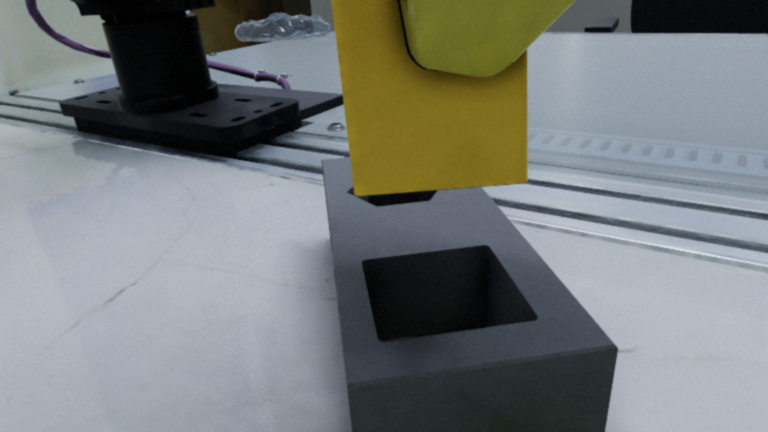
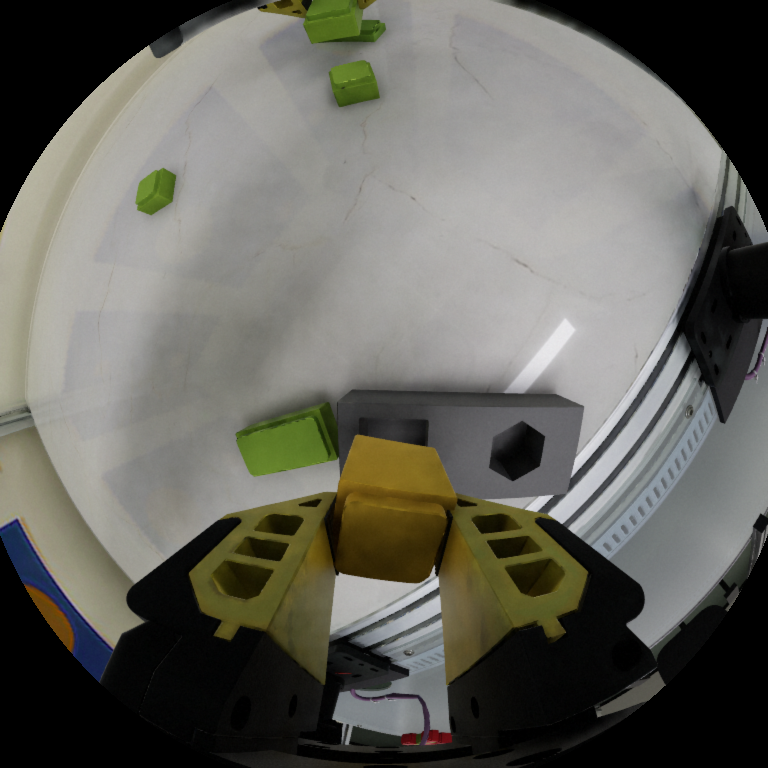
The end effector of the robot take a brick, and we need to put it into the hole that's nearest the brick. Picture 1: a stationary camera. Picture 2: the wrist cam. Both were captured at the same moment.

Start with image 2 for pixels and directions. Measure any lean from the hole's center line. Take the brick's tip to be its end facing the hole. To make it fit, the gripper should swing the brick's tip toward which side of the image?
Right
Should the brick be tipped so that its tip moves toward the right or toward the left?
Its tip should move toward the right.
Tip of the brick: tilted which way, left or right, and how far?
5.1° to the left
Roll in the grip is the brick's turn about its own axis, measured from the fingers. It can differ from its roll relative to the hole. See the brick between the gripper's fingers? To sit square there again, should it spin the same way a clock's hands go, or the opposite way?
It should spin the opposite way to a clock's hands, by 9.7°.
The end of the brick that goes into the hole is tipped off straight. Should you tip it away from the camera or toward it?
toward
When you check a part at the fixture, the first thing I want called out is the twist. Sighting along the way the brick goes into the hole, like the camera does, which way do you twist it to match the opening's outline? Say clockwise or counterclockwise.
counterclockwise
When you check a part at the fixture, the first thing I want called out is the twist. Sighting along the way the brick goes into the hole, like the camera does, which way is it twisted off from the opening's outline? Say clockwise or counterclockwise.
clockwise
